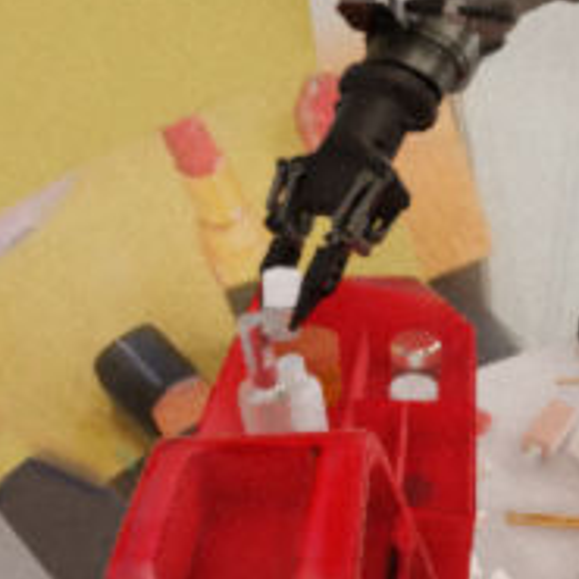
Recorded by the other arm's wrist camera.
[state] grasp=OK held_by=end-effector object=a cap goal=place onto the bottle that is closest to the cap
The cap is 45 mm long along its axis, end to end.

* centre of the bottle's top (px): [288, 362]
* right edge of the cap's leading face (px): [299, 334]
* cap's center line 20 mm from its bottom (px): [281, 307]
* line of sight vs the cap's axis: 69°
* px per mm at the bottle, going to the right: 1.5
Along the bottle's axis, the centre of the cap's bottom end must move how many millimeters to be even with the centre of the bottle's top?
Unclear at this size: probably 0 to 31 mm. A closer look would settle it.
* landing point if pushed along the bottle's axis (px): [286, 364]
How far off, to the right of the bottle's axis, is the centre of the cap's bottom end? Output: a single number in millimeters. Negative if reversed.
-2
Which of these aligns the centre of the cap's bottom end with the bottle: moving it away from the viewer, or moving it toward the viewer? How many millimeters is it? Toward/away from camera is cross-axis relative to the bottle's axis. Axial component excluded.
Can't tell exactly from this view: somewhere between 13 mm toward and 4 mm away. I'd look again from closer, or from another side.
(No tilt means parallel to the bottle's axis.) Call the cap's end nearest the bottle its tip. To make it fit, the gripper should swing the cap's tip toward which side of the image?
Right
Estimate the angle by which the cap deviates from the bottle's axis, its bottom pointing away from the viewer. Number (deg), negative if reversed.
-11
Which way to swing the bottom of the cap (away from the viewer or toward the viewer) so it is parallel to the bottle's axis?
away
